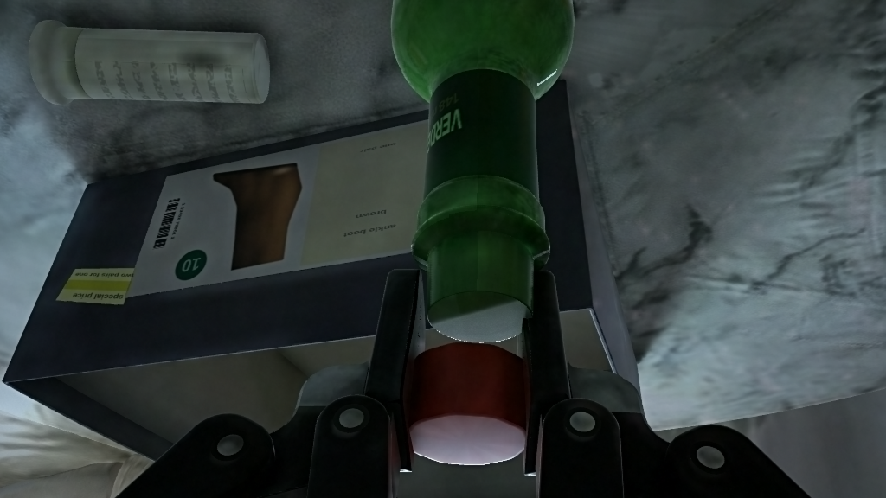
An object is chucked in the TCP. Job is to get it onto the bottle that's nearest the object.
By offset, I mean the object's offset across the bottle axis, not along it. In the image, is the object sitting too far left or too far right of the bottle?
Left

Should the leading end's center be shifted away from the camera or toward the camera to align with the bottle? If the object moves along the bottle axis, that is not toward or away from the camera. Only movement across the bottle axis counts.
Toward

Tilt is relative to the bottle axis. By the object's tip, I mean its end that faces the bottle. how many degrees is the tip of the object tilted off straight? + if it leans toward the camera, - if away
-5.0°
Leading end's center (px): (468,372)
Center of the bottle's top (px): (479,318)
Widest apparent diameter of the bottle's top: 106 px
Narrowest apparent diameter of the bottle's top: 52 px
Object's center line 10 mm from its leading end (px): (467,419)
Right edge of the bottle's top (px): (533,319)
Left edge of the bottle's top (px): (425,317)
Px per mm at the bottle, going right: 5.2
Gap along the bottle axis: 0.007 m
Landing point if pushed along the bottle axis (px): (469,342)
